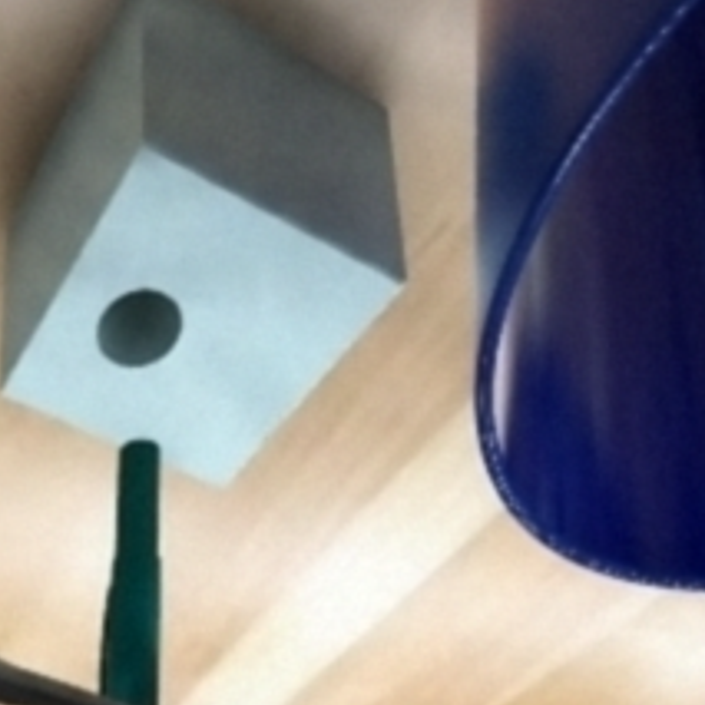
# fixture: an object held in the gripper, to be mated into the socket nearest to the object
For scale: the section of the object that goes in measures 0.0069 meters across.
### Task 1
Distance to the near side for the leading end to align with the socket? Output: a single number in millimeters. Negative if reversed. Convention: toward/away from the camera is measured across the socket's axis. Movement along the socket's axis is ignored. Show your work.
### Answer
Leading end at (139, 447), socket at (139, 329)
Gap along the axis ≈ 20.5 mm
Pushed straight in, it lands at (139, 340)
Its miss has a component of 10.6 px to the far side
Scale that way ≈ 6.23 px/mm
Offset = 10.6 / 6.23 = 1.7 mm
=> 1.7
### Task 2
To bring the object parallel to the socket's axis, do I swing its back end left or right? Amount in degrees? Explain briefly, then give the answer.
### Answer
Leading end at (139, 447)
30 mm back along its center line: (133, 660)
If it were straight, that would be at (140, 621)
The difference has a component of 7.6 px left
At about 7.41 px/mm, that's 7.6 / 7.41 = 1.0 mm
Its back end leans asin(1.0 / 30) = 2° that way, so its leading end points right
=> right, 2 degrees
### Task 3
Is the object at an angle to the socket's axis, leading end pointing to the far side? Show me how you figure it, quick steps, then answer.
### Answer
If it were straight, the object would be seen about 43° from end-on
It's seen about 64° from end-on
Its back end leans 64 - 43 = 21° to the far side, so its leading end points to the near side
=> no
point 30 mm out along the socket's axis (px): (139, 490)
